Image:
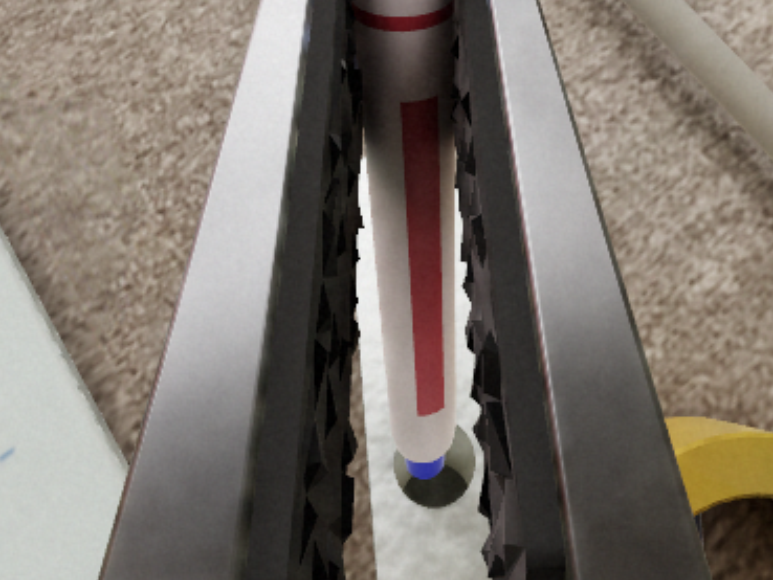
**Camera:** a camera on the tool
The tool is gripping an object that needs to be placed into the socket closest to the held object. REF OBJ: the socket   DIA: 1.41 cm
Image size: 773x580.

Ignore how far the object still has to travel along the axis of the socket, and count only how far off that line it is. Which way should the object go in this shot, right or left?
It should go right.
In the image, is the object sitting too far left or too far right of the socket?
Left
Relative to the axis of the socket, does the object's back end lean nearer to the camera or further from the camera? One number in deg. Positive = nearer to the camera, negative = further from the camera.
-14
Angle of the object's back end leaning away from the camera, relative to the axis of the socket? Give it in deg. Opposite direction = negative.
14
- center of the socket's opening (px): (434, 461)
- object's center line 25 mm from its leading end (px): (420, 369)
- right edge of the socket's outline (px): (475, 457)
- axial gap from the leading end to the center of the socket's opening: 1.1 mm
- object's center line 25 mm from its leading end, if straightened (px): (421, 408)
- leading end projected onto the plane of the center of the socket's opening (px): (425, 464)
